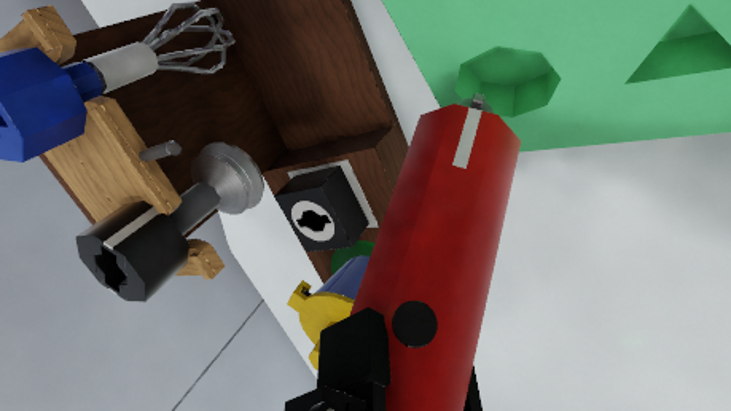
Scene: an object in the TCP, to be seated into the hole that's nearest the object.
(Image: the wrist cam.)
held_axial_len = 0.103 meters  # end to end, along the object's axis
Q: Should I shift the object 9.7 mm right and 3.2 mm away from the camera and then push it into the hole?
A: Not yet. Tilt the object's back end 6.8° right, pivoting on its leading end. Then make that move, and guide it straight in.
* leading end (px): (475, 105)
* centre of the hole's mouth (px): (505, 85)
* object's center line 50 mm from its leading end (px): (440, 228)
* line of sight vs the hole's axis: 47.3°
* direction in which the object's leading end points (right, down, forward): [0.32, -0.84, 0.43]
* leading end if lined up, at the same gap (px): (502, 112)
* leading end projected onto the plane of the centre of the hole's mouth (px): (479, 78)
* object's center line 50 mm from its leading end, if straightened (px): (460, 231)
